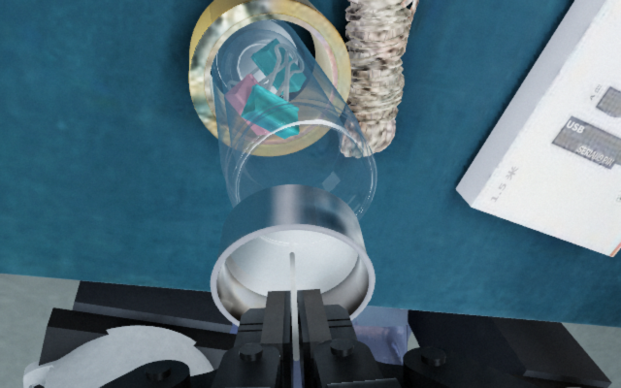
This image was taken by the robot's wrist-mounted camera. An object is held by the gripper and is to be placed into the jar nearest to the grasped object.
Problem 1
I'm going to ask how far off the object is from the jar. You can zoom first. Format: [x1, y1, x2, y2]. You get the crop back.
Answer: [60, 28, 420, 388]
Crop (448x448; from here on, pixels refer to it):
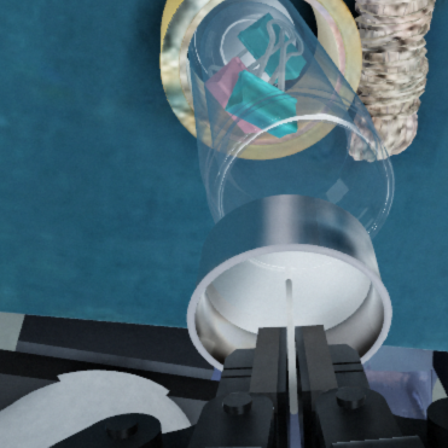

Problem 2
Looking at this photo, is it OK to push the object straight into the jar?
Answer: Not yet. Tilt the object's tail end 9° to the right and 5° nearer to the camera, pivoting on its leading end. Move the object 11.1 mm to the right and 5.2 mm further from the camera. Then push it straight in.

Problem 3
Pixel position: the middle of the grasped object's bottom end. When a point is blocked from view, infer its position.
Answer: (287, 264)

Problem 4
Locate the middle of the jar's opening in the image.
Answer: (305, 199)

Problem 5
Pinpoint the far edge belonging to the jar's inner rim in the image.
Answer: (325, 262)

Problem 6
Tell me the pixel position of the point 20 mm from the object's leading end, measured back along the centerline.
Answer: (290, 318)

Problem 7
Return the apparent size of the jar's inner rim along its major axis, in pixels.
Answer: 165 px

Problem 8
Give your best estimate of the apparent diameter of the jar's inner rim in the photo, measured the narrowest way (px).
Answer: 141 px

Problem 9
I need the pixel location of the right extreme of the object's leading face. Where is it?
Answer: (372, 245)

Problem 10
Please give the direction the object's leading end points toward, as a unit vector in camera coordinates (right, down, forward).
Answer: [-0.06, -0.60, 0.79]

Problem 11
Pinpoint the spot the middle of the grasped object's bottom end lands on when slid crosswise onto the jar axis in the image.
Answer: (330, 265)

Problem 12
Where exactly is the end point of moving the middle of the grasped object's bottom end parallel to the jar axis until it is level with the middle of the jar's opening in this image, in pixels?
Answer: (269, 196)
